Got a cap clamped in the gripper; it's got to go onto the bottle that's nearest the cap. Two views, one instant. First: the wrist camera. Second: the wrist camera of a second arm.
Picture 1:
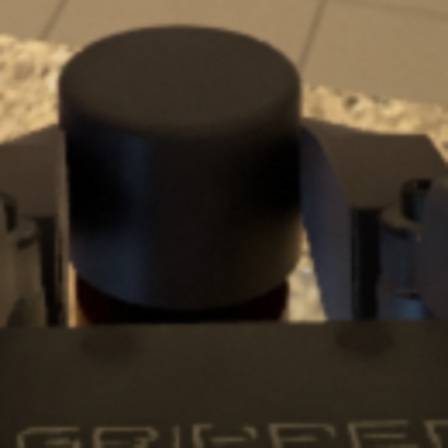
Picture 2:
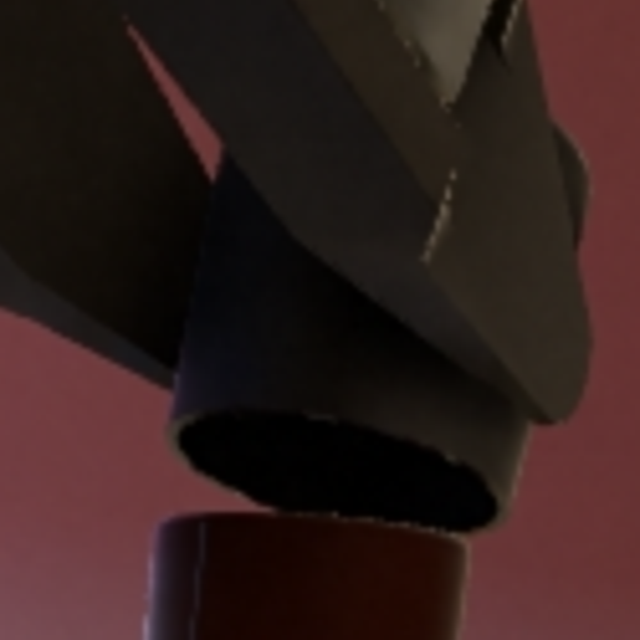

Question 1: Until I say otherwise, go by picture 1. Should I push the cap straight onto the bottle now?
Not yet. Tilt the cap's tail end 11 degrees closer to the camera, pivoting on its bottom. Move the cap 2.0 mm closer to the camera. Then slide it straight on.
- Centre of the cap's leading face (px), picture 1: (182, 240)
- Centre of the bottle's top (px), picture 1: (180, 275)
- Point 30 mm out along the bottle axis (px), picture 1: (175, 91)
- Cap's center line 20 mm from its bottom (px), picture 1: (178, 101)
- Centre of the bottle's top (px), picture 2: (312, 531)
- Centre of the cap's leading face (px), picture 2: (336, 478)
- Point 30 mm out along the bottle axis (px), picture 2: (357, 93)
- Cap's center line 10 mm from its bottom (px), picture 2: (367, 345)
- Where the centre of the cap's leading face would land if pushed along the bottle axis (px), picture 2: (330, 534)
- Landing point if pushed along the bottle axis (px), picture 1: (183, 264)

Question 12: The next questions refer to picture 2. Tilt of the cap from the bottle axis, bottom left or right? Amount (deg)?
Left, 8 degrees

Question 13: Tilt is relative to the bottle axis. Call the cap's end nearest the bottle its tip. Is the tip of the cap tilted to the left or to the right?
The tip is tilted to the left.
